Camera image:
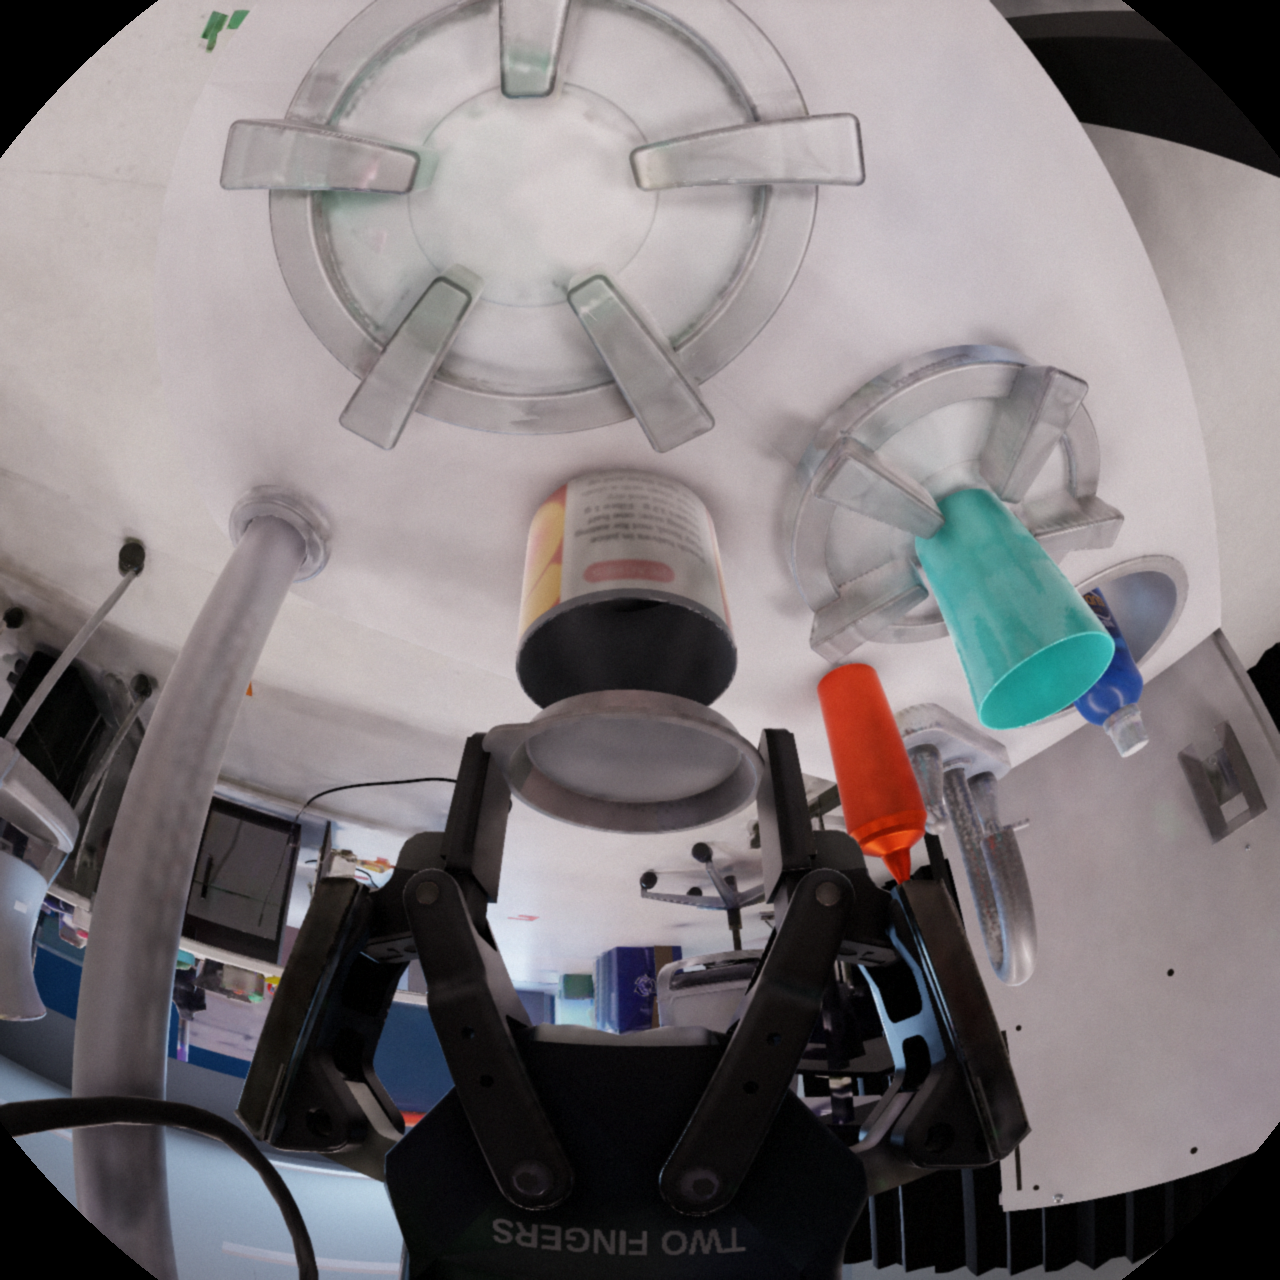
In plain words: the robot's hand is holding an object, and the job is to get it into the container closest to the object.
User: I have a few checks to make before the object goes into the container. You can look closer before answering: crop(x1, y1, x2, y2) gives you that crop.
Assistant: crop(370, 480, 820, 930)
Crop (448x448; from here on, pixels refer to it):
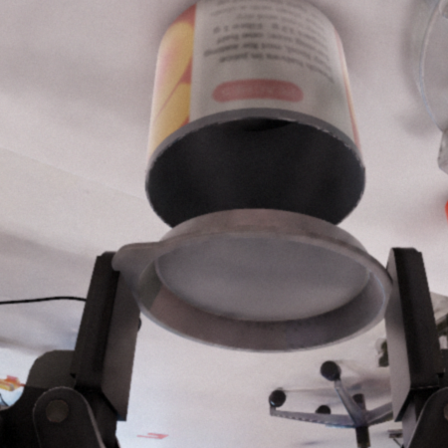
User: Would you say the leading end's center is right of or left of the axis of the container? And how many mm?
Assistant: right, 0.5 mm
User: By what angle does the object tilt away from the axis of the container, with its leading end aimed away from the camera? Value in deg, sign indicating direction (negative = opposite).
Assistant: 2
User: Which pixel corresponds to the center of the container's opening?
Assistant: (256, 193)
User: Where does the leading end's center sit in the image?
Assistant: (261, 272)
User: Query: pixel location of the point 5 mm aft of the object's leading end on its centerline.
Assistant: (260, 290)
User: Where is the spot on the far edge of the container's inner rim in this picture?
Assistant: (258, 248)
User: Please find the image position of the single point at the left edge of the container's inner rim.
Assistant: (149, 198)
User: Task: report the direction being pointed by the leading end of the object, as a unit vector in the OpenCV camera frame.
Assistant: [0.04, -0.75, 0.66]
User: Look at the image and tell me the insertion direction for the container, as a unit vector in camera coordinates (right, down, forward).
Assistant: [-0.05, -0.77, 0.64]
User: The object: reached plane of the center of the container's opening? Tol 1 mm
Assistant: no
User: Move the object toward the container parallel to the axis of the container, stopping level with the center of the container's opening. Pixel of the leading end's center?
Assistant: (258, 193)
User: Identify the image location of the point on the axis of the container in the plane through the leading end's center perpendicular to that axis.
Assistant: (259, 273)
